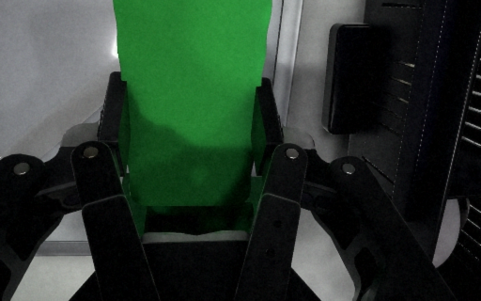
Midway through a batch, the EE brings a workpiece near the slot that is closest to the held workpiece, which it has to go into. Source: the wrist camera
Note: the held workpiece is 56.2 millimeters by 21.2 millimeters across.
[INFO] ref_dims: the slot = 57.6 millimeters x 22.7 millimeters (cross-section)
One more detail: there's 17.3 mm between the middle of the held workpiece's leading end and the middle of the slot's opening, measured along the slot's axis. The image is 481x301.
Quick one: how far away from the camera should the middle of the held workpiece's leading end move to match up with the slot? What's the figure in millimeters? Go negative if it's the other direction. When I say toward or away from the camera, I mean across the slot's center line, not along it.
-5.9
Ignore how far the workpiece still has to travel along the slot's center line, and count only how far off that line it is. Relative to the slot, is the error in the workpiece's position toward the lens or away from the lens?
Away from the lens
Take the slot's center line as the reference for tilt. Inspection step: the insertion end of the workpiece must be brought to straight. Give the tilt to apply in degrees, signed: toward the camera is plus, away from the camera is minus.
-22°
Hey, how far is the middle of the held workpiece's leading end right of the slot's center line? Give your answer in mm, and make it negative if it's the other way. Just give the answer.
-6.1
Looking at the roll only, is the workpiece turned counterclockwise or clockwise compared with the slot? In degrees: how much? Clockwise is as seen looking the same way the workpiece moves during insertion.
counterclockwise, 1°
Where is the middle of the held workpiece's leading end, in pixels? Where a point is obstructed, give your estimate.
(191, 193)
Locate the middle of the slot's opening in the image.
(200, 220)
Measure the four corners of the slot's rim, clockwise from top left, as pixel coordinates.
(147, 200), (252, 202), (256, 240), (143, 240)
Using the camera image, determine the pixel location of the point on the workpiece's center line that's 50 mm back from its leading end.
(192, 100)
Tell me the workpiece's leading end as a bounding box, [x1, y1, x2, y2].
[137, 180, 243, 207]
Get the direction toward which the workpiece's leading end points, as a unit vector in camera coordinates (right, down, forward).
[-0.08, 0.85, 0.52]
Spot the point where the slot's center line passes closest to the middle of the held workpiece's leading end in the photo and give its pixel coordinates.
(202, 204)
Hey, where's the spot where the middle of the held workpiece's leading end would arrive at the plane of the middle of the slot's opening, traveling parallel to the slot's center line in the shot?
(190, 209)
